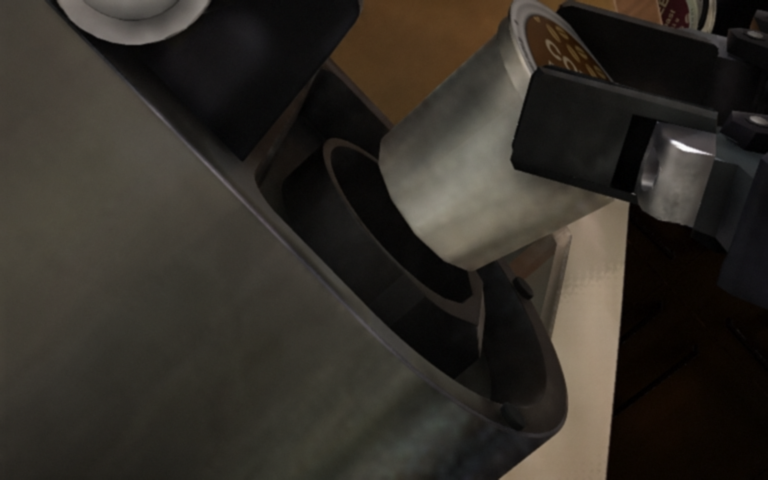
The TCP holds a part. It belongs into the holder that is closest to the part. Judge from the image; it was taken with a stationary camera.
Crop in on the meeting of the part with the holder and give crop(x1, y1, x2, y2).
crop(240, 50, 560, 370)
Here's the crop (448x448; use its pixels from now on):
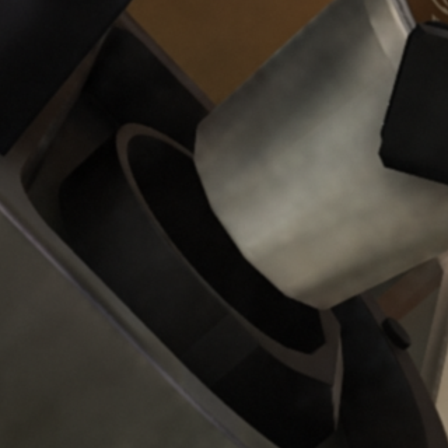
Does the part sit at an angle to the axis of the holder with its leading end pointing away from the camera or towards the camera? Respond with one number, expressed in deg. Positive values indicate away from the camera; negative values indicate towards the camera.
7
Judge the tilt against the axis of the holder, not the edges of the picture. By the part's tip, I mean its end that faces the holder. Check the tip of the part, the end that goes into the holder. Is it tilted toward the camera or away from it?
Away from it
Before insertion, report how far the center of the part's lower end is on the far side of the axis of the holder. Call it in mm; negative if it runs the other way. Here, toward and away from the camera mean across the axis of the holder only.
3.2
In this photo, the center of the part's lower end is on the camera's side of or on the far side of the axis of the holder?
far side
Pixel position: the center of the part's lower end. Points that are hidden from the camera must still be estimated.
[267, 215]
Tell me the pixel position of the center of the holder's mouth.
[226, 244]
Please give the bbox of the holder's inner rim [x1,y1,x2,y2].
[126, 135, 321, 357]
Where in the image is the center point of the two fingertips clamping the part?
[398, 28]
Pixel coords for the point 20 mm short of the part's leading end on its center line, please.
[363, 147]
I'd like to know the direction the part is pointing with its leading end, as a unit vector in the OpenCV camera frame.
[-0.74, 0.52, 0.42]
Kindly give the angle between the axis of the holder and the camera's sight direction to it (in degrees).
73 deg
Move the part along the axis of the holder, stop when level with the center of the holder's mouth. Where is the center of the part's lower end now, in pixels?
[233, 244]
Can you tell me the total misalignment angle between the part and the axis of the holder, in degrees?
9 deg
